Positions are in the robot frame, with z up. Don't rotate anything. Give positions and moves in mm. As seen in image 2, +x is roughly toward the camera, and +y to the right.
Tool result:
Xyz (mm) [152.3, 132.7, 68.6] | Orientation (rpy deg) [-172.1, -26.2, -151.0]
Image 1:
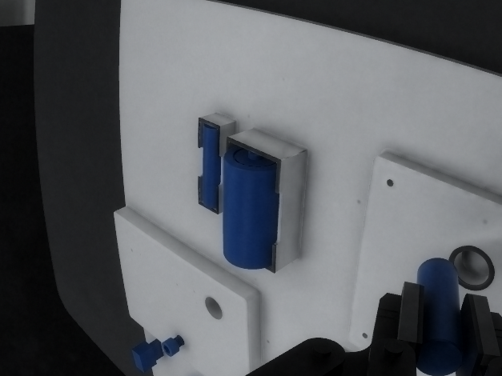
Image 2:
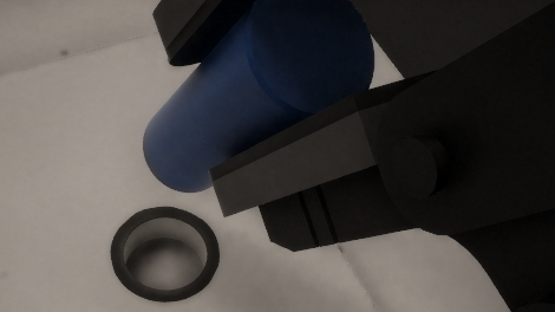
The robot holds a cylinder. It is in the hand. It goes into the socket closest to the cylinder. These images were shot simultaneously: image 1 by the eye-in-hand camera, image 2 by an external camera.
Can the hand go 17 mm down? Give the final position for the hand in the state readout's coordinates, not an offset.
[152.3, 132.7, 51.6]
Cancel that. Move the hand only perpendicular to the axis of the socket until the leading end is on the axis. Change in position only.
[8.7, -2.1, 0.0]
